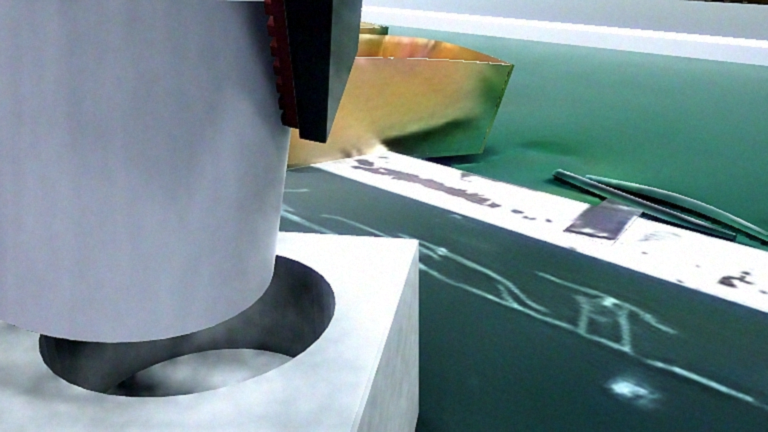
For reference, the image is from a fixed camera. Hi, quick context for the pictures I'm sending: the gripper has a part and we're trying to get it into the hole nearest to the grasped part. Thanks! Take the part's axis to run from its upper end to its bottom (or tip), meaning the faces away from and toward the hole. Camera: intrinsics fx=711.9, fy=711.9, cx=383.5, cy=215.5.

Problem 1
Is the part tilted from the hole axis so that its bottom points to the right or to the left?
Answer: Left
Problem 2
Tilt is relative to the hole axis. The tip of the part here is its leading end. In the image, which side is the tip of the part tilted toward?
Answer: Left
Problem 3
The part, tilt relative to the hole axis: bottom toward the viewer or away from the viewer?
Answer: Away
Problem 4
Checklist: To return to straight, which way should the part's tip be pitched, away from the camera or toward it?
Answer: The tip should be pitched 5° toward the camera.
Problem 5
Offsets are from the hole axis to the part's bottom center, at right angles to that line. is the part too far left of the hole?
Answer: yes
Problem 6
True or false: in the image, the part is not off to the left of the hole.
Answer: False
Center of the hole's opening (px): (193, 310)
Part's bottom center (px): (127, 258)
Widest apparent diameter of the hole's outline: 300 px
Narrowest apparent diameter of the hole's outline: 140 px
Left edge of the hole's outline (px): (38, 338)
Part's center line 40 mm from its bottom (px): (131, 53)
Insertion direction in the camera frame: [0.02, 0.92, 0.38]
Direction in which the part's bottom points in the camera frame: [-0.16, 0.90, 0.40]
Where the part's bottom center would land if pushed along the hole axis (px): (137, 315)
